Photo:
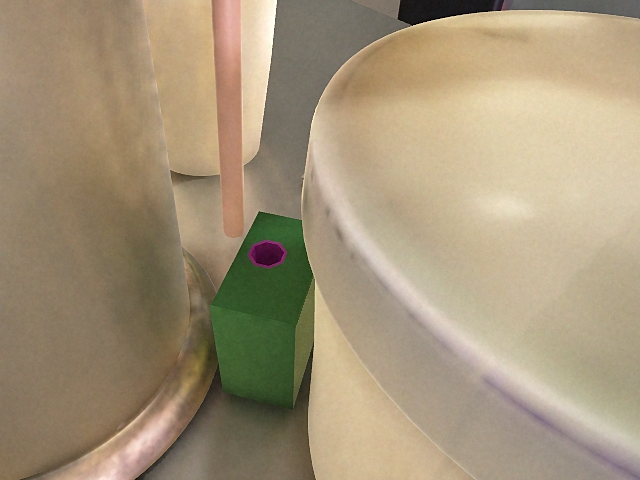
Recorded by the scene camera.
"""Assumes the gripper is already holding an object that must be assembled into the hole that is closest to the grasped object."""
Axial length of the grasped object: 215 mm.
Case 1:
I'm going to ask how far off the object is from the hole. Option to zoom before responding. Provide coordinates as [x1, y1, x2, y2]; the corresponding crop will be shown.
[140, 190, 300, 350]
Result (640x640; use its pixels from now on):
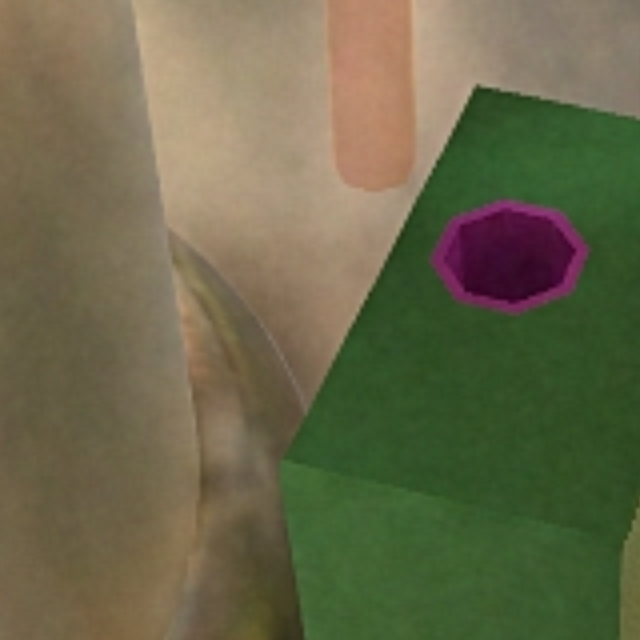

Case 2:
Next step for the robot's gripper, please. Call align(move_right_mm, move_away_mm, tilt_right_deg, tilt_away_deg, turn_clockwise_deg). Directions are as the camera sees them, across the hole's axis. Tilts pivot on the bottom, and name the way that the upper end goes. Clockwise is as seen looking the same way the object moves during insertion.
align(9.0, -3.2, -2, 0, 0)
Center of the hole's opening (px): [509, 255]
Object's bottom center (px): [374, 167]
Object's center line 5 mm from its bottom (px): [372, 112]
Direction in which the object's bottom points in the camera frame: [-0.09, 0.72, 0.69]
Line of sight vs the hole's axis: 44.0 degrees
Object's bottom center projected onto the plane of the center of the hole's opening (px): [380, 230]
